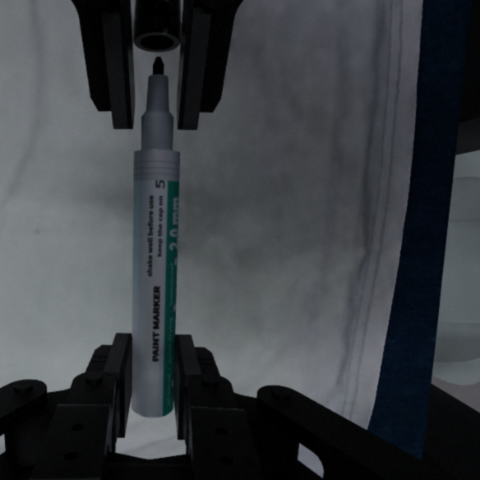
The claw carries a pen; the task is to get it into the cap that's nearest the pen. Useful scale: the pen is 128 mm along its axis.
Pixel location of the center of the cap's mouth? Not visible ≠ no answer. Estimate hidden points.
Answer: (156, 42)
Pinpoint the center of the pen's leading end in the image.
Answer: (158, 57)
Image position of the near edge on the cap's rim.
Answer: (157, 34)
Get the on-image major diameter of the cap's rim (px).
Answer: 33
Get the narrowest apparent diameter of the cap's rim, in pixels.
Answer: 15
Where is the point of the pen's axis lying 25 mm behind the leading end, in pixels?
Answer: (157, 133)
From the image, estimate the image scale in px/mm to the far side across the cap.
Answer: 1.3
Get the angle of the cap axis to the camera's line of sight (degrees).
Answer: 68
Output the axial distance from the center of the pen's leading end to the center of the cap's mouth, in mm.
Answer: 5.3
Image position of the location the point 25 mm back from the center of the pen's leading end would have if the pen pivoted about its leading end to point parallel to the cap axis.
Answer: (157, 133)
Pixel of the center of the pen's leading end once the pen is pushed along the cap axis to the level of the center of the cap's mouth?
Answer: (158, 40)
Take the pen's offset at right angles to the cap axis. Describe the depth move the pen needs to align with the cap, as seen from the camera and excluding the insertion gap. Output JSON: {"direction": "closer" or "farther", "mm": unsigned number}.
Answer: {"direction": "farther", "mm": 1.7}
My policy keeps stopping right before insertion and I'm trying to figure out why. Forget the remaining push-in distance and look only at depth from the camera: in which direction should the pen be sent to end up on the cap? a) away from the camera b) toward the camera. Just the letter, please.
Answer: a
